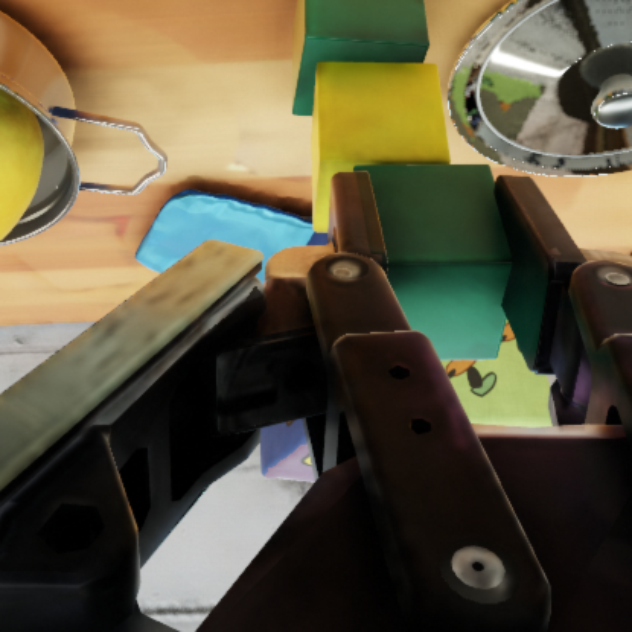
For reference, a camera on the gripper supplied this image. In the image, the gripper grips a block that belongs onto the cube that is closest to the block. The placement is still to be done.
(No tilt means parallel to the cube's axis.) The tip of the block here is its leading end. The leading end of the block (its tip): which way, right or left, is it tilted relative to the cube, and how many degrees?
Left, 3°

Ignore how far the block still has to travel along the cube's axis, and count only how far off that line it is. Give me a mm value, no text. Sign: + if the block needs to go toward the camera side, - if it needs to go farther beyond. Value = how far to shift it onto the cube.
-3

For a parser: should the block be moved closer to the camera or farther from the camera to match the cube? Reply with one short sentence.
It should be moved farther from the camera.

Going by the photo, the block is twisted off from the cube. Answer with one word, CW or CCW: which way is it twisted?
CCW

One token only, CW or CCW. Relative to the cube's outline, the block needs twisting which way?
CW

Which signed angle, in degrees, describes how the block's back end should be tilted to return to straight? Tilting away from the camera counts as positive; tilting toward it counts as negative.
+16°

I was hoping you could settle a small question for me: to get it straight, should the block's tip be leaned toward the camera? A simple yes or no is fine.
Yes

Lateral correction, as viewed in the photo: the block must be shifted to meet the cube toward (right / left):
Left

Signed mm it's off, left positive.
-8 mm
